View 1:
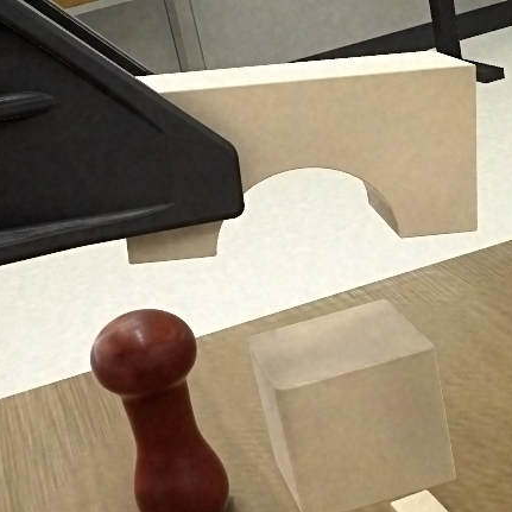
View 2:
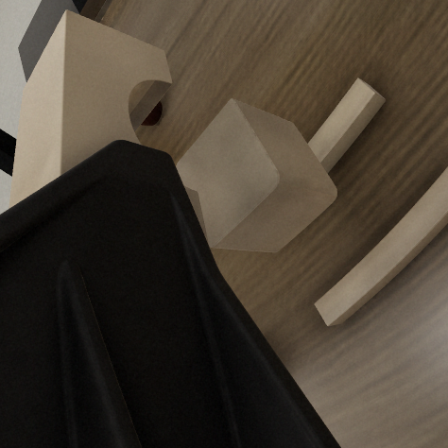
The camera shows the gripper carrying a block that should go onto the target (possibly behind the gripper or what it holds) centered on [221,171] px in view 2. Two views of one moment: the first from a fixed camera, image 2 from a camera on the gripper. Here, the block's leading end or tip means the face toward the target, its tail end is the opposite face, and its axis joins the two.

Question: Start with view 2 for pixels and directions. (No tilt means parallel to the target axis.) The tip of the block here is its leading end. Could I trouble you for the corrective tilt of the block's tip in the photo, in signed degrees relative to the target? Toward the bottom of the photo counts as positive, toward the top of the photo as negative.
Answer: -3.5°

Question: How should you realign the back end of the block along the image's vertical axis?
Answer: Tilt it down

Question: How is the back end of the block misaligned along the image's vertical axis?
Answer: Tilted up

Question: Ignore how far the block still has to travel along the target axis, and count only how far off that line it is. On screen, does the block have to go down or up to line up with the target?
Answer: Up

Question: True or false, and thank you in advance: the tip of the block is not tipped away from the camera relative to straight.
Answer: True

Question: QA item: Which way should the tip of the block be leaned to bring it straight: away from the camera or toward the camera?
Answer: The tip should be leaned 8.5° away from the camera.

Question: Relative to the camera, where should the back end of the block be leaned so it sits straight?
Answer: Toward the camera

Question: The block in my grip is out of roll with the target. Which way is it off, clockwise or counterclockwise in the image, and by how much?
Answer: Clockwise, by 5.5°.
